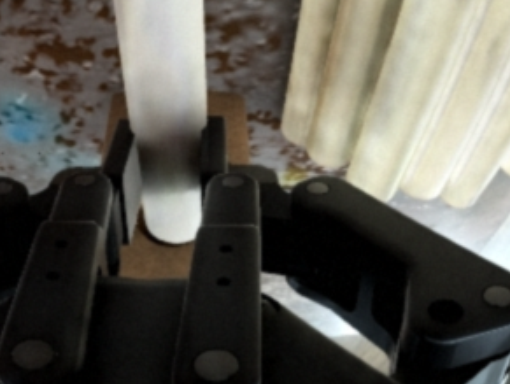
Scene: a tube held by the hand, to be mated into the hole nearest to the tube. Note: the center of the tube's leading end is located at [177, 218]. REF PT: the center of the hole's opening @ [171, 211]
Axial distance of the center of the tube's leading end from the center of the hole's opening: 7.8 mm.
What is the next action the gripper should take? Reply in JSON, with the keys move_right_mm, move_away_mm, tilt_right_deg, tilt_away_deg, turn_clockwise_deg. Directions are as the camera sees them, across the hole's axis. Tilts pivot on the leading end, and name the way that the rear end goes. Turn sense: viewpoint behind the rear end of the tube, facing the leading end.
{"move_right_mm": -1.9, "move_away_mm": 5.4, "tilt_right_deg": 0, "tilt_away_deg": -21, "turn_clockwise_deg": 0}
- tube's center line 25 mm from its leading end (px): [172, 169]
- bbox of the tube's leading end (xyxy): [145, 194, 210, 243]
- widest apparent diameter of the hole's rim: 76 px
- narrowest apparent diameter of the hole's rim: 69 px
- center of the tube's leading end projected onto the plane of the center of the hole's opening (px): [178, 224]
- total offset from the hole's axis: 5.7 mm
